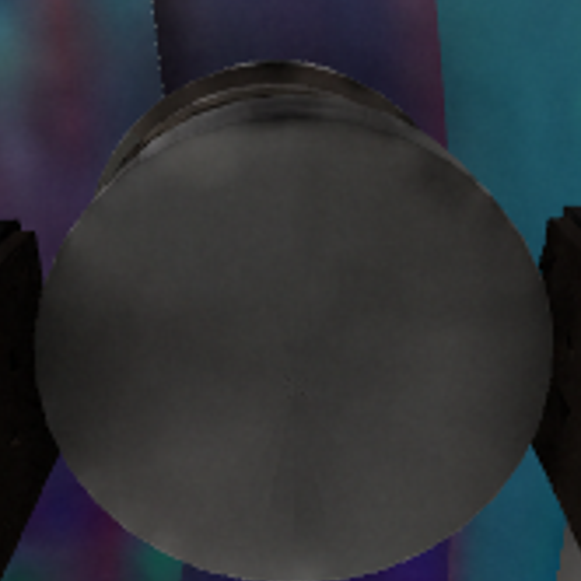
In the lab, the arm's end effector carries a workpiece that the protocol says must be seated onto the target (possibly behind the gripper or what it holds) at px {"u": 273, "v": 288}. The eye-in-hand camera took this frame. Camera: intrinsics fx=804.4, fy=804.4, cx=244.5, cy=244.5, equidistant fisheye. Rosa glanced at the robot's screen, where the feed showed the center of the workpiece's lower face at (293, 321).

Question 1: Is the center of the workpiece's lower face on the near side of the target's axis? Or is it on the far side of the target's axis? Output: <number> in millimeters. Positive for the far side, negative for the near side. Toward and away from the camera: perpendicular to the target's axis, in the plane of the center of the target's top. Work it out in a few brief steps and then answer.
Leading end at (293, 321), target at (273, 288)
Gap along the axis ≈ 4.9 mm
Pushed straight on, it lands at (293, 307)
Its miss has a component of 18.6 px to the far side
Scale that way ≈ 8.33 px/mm
Offset = 18.6 / 8.33 = 2.2 mm
So: 2.2
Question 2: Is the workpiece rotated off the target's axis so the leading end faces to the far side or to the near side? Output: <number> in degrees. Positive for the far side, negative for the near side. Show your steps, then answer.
If it were straight, the workpiece would be seen about 19° from end-on
It's seen about 24° from end-on
Its rear end leans 24 - 19 = 5° to the far side, so its leading end points to the near side
So: -5
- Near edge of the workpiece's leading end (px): (294, 92)
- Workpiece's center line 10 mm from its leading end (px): (293, 362)
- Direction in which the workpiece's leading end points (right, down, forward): [0.05, -0.31, 0.95]
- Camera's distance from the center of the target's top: 9.2 cm
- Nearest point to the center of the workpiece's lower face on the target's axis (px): (273, 302)
